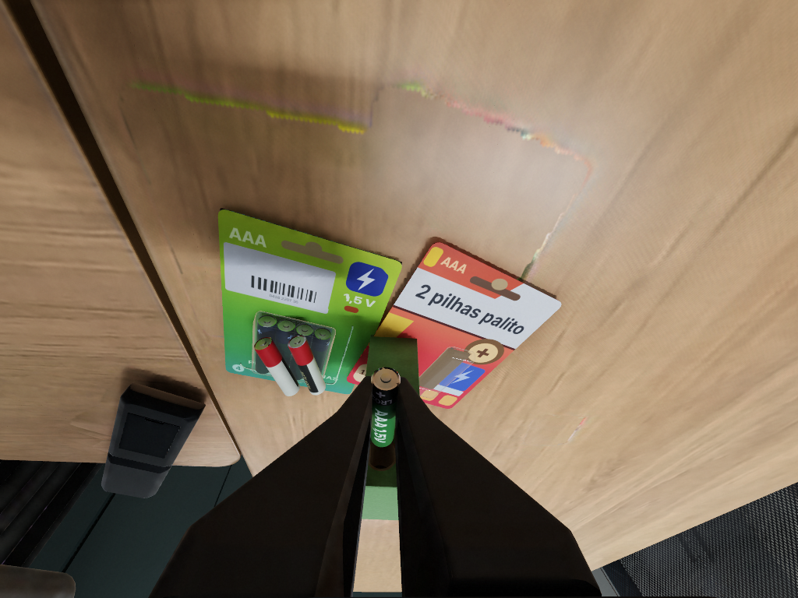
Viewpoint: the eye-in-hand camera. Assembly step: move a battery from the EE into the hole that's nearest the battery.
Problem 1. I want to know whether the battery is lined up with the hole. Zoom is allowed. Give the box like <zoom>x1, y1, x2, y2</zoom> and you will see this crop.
<zoom>300, 380, 430, 510</zoom>
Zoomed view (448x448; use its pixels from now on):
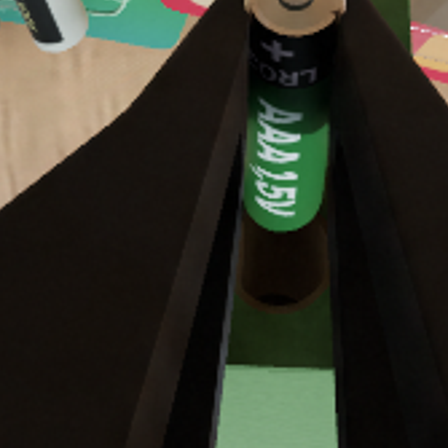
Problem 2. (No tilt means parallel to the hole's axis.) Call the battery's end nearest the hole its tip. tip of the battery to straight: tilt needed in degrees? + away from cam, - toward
-2°
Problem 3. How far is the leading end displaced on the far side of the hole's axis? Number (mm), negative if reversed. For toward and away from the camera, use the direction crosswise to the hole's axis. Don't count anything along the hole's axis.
6.4
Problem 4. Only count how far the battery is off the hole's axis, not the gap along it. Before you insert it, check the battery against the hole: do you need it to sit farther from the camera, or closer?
Closer
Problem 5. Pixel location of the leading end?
(282, 192)
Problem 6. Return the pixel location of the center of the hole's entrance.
(280, 252)
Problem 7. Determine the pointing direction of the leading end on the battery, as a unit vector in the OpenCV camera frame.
[-0.07, 0.76, 0.65]
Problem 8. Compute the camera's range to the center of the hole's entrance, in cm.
14.5 cm
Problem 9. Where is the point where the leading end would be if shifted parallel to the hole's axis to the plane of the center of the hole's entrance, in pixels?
(281, 202)
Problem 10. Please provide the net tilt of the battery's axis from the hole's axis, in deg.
2 deg
